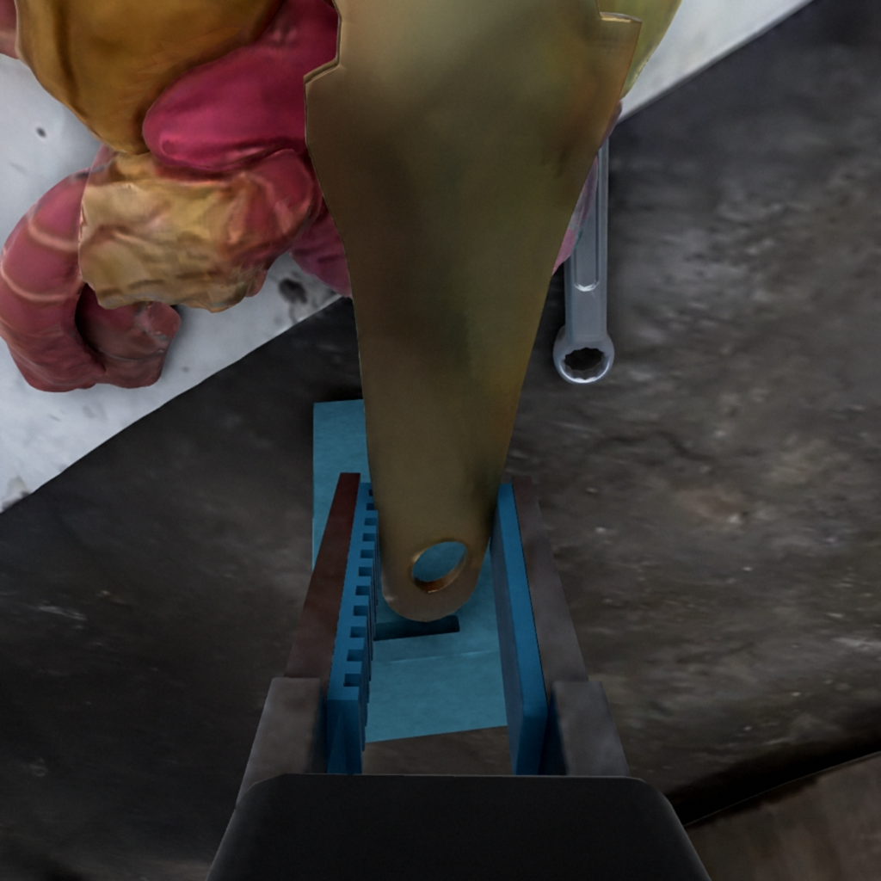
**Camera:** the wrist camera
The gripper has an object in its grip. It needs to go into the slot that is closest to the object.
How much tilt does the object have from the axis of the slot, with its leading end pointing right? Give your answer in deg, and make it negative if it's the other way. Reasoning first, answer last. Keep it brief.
Leading end at [427, 616]
50 mm back along its center line: [435, 431]
If it were straight, that would be at [424, 430]
The difference has a component of 10.7 px right
At about 6.39 px/mm, that's 10.7 / 6.39 = 1.7 mm
Its tail end leans asin(1.7 / 50) = 2° that way, so its leading end points left
Answer: -2

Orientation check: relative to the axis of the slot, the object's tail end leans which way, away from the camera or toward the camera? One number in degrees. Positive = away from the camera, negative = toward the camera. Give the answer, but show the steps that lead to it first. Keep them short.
Leading end at [427, 616]
50 mm back along its center line: [435, 431]
If it were straight, that would be at [424, 430]
The difference has a component of 0.9 px toward the camera
At about 4.19 px/mm, that's 0.9 / 4.19 = 0.2 mm
Its tail end leans asin(0.2 / 50) = 0° that way
Answer: 0

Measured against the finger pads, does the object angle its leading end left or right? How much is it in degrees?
1° left

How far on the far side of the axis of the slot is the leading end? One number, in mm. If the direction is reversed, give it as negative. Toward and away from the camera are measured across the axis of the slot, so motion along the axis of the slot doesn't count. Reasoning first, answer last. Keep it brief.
Leading end at [427, 616], slot at [412, 628]
Gap along the axis ≈ 7.7 mm
Pushed straight in, it lands at [427, 638]
Its miss has a component of 10.4 px toward the camera
Scale that way ≈ 4.09 px/mm
Offset = 10.4 / 4.09 = 2.5 mm
Answer: -2.5

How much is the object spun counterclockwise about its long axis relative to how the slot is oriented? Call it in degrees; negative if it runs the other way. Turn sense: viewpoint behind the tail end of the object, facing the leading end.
1
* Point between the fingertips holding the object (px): [434, 514]
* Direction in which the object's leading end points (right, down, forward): [-0.04, 0.74, 0.67]
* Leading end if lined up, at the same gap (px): [411, 606]
